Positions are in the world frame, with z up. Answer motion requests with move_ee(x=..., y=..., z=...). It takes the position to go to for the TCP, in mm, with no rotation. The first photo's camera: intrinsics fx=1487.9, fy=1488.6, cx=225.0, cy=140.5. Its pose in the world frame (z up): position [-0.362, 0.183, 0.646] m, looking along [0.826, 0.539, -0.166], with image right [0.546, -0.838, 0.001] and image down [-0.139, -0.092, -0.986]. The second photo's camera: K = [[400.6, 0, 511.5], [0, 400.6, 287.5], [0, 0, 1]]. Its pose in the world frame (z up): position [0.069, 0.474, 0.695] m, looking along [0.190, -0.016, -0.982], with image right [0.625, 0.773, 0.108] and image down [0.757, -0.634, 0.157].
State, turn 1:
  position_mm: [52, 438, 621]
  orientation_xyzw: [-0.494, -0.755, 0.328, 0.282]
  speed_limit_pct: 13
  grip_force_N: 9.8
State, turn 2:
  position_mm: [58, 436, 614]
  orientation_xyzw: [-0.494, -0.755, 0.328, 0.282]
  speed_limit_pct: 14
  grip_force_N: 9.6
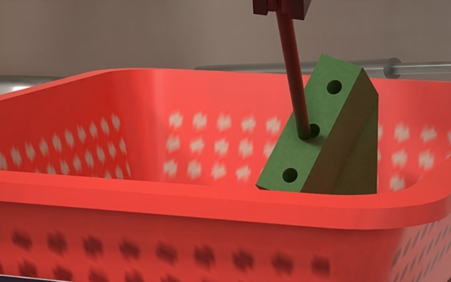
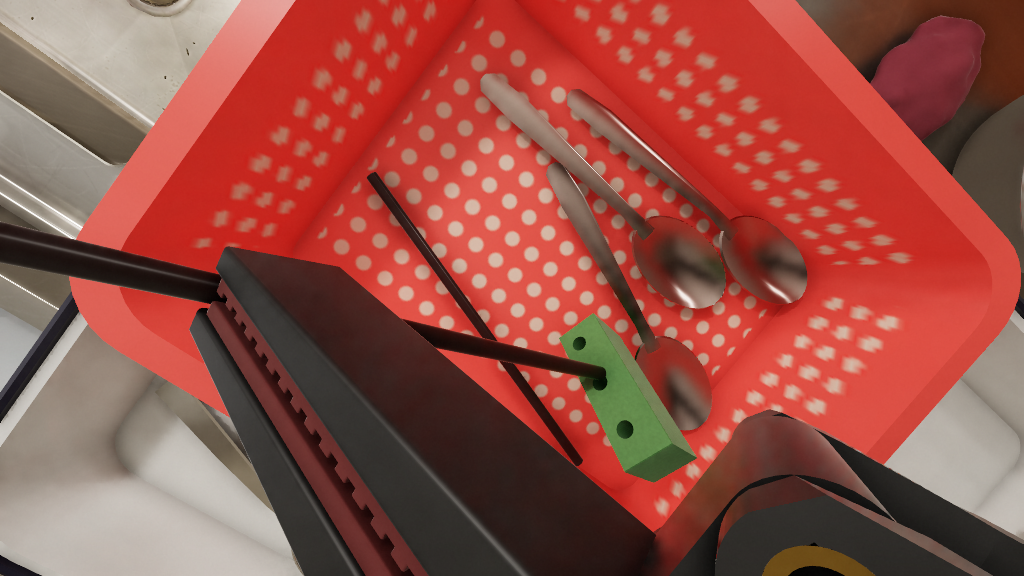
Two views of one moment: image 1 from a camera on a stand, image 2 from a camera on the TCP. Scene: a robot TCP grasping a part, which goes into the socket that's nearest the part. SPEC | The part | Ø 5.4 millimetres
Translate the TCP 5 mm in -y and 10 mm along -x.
move_ee(x=48, y=431, z=614)
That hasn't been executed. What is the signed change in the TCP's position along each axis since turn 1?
[6, -2, -7]
